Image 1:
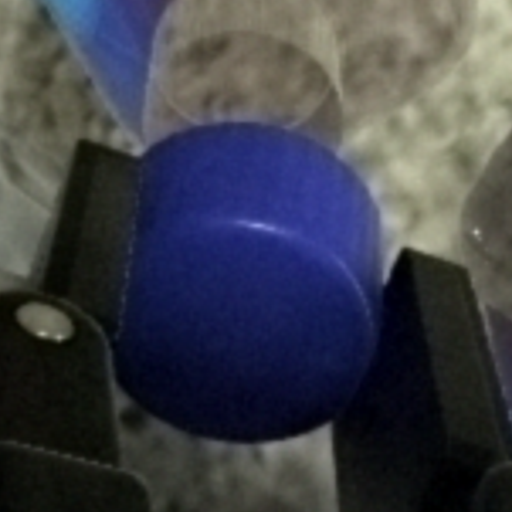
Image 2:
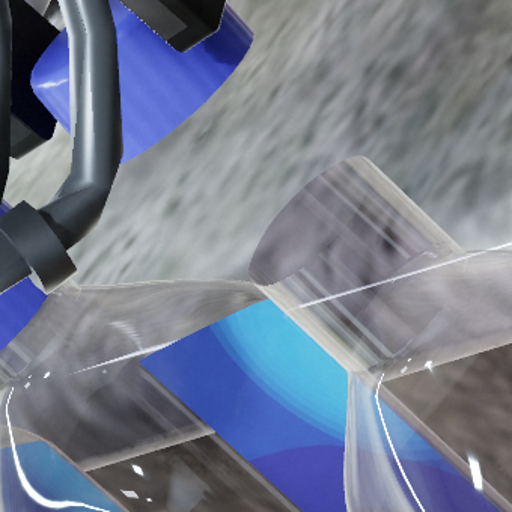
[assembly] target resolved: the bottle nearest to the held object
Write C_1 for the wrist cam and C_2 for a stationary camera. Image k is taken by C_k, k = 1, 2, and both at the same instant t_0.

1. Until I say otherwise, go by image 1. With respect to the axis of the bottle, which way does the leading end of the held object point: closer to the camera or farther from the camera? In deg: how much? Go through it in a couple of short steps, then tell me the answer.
Leading end at [243, 239]
10 mm back along its center line: [237, 296]
If it were straight, that would be at [242, 288]
The difference has a component of 9.3 px farther from the camera
At about 8.24 px/mm, that's 9.3 / 8.24 = 1.1 mm
Its tail end leans asin(1.1 / 10) = 6° that way, so its leading end points closer to the camera
Answer: Closer, 6 degrees
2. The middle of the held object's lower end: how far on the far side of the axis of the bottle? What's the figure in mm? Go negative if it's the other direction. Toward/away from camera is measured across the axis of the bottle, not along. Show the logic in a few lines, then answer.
Image 1: leading end at [243, 239], bottle at [241, 123]
Image 2: leading end at [174, 98], bottle at [310, 220]
Let g be the gap along the axis, d the offset away from image 1's camera, and s the offset to the right in image 1
s ≈ 0.6 mm
In image 1 it looks 12.7 mm out along the axis: 0.45 g + 0.89 d = 12.7
In image 2 it looks 27.2 mm out along the axis: 0.94 g + 0.33 d + 0.11 s = 27.2
Solving: g = 29.0 mm, d = -0.4 mm
Answer: -0.4
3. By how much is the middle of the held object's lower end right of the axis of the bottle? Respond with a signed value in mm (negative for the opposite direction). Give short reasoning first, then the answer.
Leading end at [243, 239], bottle at [241, 123]
Gap along the axis ≈ 29.1 mm
Pushed straight on, it lands at [246, 121]
Its miss has a component of 5.0 px right
Scale that way ≈ 7.87 px/mm
Offset = 5.0 / 7.87 = 0.6 mm
Answer: 0.6
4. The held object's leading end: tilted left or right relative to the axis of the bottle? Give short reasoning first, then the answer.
Leading end at [243, 239]
10 mm back along its center line: [237, 296]
If it were straight, that would be at [242, 288]
The difference has a component of 5.0 px left
At about 9.51 px/mm, that's 5.0 / 9.51 = 0.5 mm
Its tail end leans asin(0.5 / 10) = 3° that way, so its leading end points right
Answer: Right
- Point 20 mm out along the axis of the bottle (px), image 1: [239, 201]
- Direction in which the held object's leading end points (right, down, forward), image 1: [0.16, -0.41, 0.90]
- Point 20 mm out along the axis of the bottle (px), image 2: [219, 134]
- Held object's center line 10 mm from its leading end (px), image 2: [131, 49]
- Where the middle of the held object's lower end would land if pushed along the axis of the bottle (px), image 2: [307, 223]
